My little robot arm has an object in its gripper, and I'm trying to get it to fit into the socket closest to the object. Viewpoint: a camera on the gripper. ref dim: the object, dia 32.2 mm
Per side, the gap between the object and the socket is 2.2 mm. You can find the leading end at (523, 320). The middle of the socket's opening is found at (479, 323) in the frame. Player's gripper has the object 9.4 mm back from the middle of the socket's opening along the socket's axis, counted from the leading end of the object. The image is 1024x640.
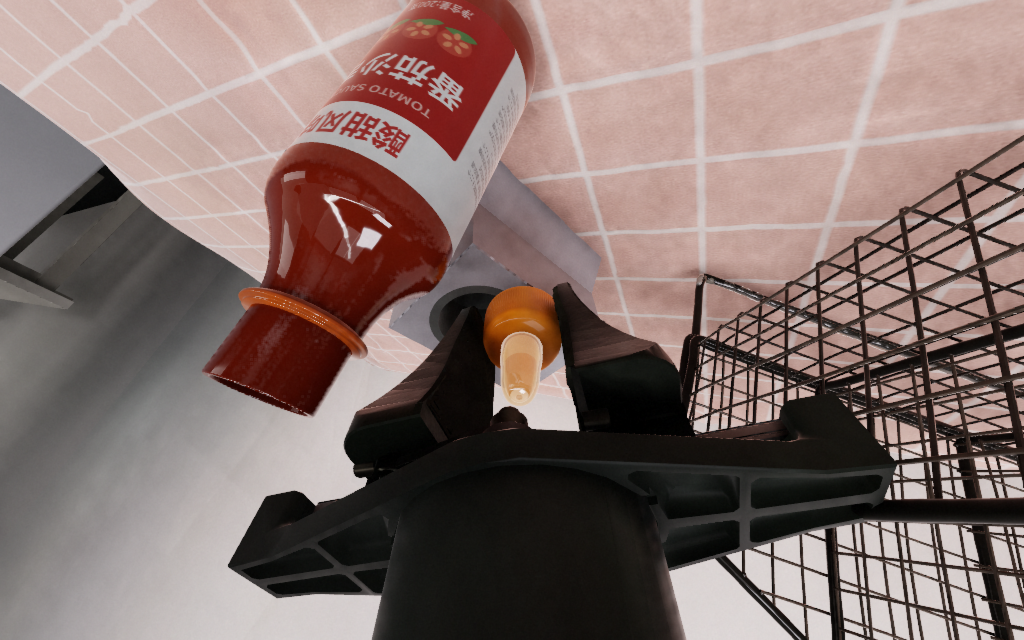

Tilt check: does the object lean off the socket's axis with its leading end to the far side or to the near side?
far side

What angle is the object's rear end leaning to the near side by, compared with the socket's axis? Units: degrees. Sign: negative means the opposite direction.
14

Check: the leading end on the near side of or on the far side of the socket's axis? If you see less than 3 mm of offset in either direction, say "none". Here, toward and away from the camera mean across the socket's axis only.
near side

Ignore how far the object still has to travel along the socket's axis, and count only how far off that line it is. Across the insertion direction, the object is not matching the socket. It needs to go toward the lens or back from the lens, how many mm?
Back from the lens, 10.6 mm.

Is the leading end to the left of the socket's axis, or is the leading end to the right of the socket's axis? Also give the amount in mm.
right, 19.4 mm

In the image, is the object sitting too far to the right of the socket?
Yes

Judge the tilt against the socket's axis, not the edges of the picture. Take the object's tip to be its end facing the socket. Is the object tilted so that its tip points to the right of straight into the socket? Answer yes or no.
yes

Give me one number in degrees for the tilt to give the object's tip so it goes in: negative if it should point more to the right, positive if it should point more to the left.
+4°

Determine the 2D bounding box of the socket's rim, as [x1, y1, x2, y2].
[438, 293, 519, 350]

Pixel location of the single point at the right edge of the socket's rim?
(519, 322)

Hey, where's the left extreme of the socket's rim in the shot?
(438, 325)

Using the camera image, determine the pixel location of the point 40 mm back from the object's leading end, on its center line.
(522, 379)

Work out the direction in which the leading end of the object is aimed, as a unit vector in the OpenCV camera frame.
[0.03, -0.50, 0.87]

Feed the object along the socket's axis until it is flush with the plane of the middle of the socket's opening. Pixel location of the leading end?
(522, 305)

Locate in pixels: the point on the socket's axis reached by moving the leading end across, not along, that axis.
(478, 338)

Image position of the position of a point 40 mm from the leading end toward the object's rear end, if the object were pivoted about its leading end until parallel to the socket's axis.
(530, 399)
